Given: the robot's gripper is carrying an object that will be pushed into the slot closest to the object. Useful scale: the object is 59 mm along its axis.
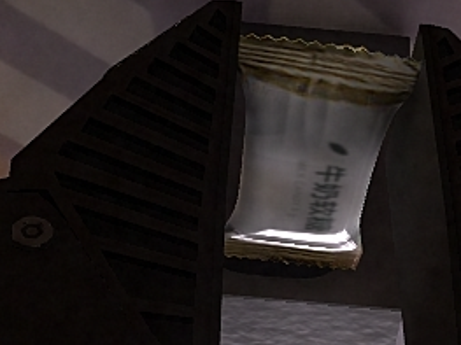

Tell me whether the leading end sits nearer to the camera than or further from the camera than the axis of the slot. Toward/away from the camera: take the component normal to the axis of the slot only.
Nearer
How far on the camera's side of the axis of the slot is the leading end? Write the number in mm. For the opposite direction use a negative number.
2.5
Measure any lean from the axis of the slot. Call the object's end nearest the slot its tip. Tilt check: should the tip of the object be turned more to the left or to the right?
right
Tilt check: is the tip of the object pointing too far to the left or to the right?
left
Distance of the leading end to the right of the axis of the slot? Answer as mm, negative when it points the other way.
2.4
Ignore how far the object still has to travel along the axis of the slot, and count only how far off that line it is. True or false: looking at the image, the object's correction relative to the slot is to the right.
False
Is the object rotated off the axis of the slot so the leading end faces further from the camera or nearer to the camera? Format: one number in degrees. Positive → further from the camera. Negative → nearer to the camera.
-1
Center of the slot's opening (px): (273, 256)
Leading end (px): (286, 262)
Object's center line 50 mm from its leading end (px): (322, 80)
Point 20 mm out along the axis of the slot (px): (276, 193)
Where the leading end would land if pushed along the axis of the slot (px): (286, 268)
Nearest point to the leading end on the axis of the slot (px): (274, 250)
